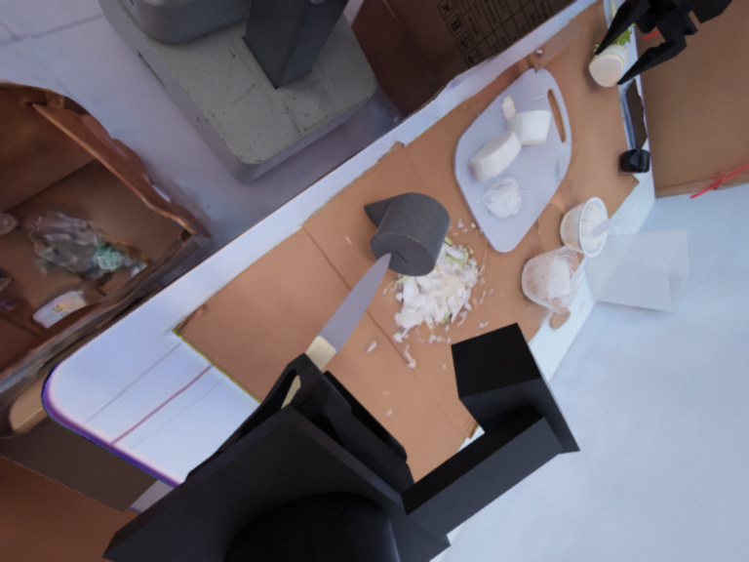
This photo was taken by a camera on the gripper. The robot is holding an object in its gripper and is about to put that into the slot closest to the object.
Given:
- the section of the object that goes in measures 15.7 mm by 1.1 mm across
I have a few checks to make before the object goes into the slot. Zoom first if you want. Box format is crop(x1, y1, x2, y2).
crop(330, 210, 430, 310)
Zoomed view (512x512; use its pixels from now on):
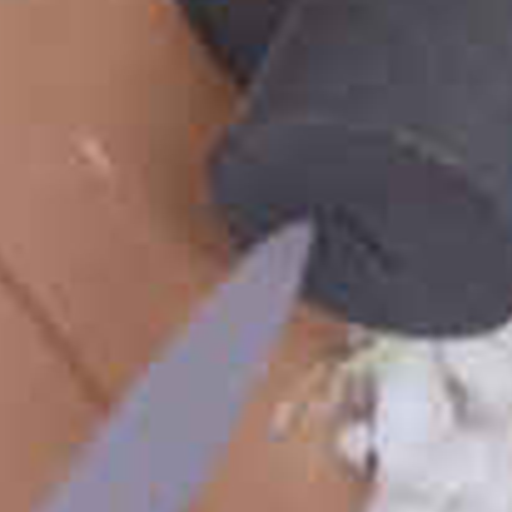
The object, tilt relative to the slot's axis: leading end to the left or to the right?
right
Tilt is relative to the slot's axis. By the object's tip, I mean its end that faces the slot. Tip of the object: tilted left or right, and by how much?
Right by 7°
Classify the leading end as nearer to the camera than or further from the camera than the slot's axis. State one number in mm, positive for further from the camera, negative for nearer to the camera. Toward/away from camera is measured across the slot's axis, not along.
-2.2
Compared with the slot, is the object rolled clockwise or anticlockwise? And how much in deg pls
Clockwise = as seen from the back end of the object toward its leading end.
0°
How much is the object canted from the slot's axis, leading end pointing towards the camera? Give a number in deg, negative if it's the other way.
-6
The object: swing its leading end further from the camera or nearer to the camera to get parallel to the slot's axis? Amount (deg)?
6° nearer
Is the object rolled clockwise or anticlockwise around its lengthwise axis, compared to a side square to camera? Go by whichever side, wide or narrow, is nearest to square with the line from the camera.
clockwise
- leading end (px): x=309, y=223
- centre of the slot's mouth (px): x=366, y=238
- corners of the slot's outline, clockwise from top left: x=334, y=211, x=342, y=209, x=396, y=265, x=389, y=267
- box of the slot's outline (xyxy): [334, 209, 396, 267]
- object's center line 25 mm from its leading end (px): x=244, y=318
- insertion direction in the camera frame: [0.39, -0.81, 0.44]
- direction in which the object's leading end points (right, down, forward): [0.48, -0.71, 0.52]
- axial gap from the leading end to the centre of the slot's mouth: 3.4 mm
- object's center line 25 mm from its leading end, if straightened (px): x=257, y=333
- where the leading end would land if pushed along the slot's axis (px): x=316, y=208
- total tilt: 9°
